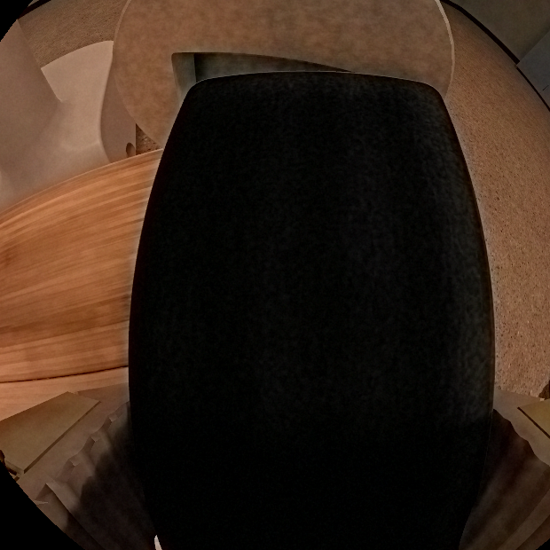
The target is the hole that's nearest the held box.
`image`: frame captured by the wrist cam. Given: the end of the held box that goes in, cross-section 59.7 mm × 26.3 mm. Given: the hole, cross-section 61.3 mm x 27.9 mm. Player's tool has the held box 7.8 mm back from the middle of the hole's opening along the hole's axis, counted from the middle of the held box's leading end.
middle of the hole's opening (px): (278, 96)
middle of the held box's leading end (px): (312, 106)
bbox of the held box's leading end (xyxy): [195, 78, 430, 142]
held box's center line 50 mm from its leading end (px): (309, 305)
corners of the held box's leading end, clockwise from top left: (195, 78), (430, 79), (402, 142), (223, 140)
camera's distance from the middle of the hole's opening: 8.0 cm
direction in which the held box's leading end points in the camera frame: [0.02, -0.96, 0.28]
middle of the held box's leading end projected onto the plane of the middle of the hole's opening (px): (312, 89)

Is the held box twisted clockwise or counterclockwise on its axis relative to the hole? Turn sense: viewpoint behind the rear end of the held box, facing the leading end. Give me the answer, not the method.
counterclockwise

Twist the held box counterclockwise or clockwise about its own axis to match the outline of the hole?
clockwise

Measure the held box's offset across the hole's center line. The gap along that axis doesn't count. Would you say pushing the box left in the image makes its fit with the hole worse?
No

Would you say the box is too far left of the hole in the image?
No

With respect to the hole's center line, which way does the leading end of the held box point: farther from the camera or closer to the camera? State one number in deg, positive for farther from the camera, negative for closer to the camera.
-1

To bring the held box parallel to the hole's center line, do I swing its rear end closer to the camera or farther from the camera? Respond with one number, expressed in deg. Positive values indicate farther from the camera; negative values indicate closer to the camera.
-1

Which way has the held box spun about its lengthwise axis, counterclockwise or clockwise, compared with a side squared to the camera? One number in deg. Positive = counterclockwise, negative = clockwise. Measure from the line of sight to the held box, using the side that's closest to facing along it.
1

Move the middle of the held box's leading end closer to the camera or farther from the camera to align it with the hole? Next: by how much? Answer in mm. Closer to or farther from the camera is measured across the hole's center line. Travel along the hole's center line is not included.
farther, 3.3 mm

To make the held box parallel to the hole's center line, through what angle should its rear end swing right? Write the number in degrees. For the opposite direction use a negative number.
1
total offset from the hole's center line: 10.3 mm
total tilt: 1°
